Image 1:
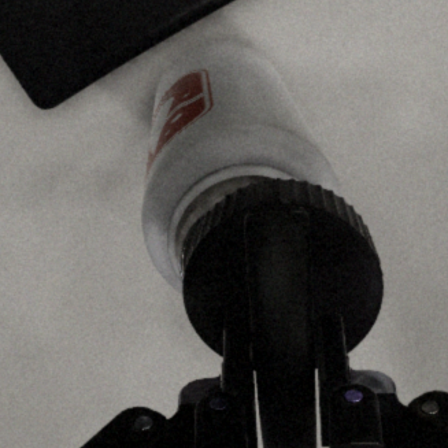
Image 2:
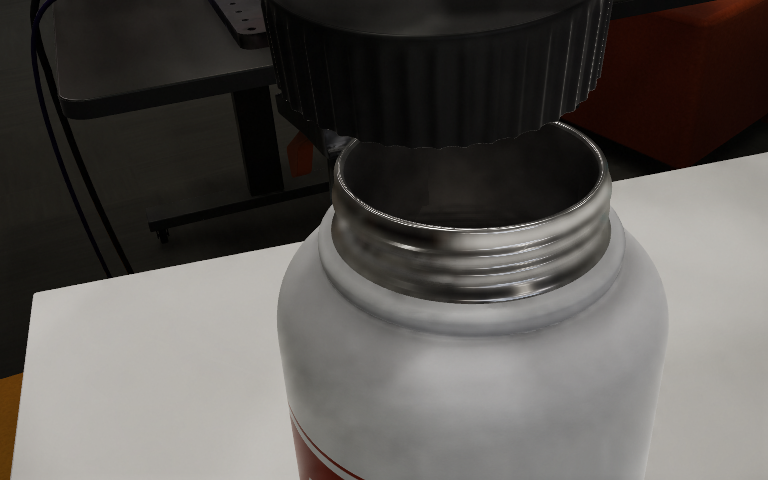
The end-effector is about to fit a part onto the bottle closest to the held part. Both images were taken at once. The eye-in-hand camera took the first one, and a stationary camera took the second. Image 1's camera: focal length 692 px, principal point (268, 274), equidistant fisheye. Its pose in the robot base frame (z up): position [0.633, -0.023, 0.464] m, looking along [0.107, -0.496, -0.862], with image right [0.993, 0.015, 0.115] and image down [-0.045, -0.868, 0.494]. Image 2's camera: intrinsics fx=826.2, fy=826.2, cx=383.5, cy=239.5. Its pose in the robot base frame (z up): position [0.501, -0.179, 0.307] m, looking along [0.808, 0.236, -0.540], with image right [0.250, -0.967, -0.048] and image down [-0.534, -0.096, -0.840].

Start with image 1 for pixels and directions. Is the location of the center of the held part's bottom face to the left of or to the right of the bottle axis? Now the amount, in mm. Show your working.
Leading end at (282, 263), bottle at (252, 261)
Gap along the axis ≈ 17.8 mm
Pushed straight on, it lands at (276, 241)
Its miss has a component of 28.0 px right
Scale that way ≈ 2.56 px/mm
Offset = 28.0 / 2.56 = 10.9 mm
Answer: right, 10.9 mm
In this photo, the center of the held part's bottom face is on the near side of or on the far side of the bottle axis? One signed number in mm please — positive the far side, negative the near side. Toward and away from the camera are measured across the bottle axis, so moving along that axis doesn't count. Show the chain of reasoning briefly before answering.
Image 1: leading end at (282, 263), bottle at (252, 261)
Image 2: leading end at (436, 61), bottle at (469, 159)
Let g be the gap along the axis, d the offset away from image 1's camera, and s the offset to the right in image 1
s ≈ 10.9 mm
In image 1 it looks 2.7 mm out along the axis: 0.49 g + 0.87 d - 0.04 s = 2.7
In image 2 it looks 20.7 mm out along the axis: 0.89 g + 0.02 d + 0.46 s = 20.7
Solving: g = 17.8 mm, d = -6.4 mm
Answer: -6.4
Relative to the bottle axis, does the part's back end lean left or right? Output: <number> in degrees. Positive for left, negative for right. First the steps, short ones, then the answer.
Leading end at (282, 263)
50 mm back along its center line: (284, 345)
If it were straight, that would be at (304, 342)
The difference has a component of 19.7 px left
At about 3.29 px/mm, that's 19.7 / 3.29 = 6.0 mm
Its back end leans asin(6.0 / 50) = 7° that way, so its leading end points right
Answer: 7
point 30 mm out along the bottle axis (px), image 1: (260, 302)
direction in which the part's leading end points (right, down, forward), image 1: [0.00, -0.51, 0.86]
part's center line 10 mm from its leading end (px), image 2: (435, 16)
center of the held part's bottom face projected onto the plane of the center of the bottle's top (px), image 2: (437, 137)
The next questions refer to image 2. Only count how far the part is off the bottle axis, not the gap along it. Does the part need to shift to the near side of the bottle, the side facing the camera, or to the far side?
near
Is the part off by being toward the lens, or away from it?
Away from the lens, 10.7 mm.
